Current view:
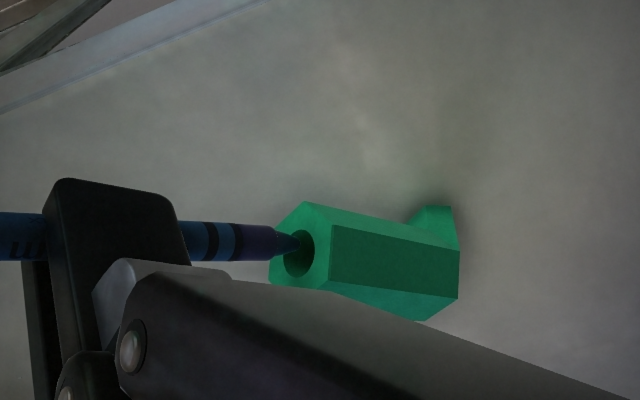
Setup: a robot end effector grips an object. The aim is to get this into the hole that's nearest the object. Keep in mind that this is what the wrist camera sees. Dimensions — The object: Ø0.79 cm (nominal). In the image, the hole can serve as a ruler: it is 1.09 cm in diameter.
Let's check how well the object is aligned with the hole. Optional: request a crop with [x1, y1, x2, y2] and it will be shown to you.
[190, 180, 340, 330]
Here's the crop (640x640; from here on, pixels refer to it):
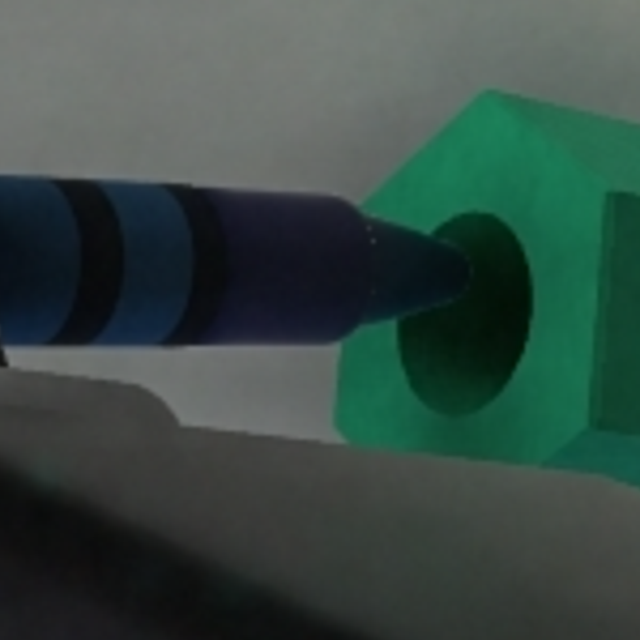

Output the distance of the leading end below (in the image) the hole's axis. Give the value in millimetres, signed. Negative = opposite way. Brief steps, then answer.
Leading end at (462, 272), hole at (463, 313)
Gap along the axis ≈ 0.7 mm
Pushed straight in, it lands at (471, 274)
Its miss has a component of 39.9 px up in the image
Scale that way ≈ 19.04 px/mm
Offset = 39.9 / 19.04 = 2.1 mm
Answer: -2.1

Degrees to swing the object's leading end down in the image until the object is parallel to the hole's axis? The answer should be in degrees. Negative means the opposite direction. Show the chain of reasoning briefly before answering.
Leading end at (462, 272)
20 mm back along its center line: (151, 264)
If it were straight, that would be at (147, 216)
The difference has a component of 47.3 px down in the image
At about 20.81 px/mm, that's 47.3 / 20.81 = 2.3 mm
Its rear end leans asin(2.3 / 20) = 7° that way, so its leading end points up in the image
Answer: +7

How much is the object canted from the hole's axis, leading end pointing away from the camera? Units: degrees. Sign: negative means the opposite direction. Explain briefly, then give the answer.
If it were straight, the object would be seen about 51° from end-on
It's seen about 48° from end-on
Its rear end leans 51 - 48 = 3° closer to the camera, so its leading end points farther from the camera
Answer: +3
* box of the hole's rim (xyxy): [397, 211, 532, 417]
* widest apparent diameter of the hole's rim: 208 px
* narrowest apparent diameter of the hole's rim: 131 px
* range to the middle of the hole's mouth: 16.2 cm
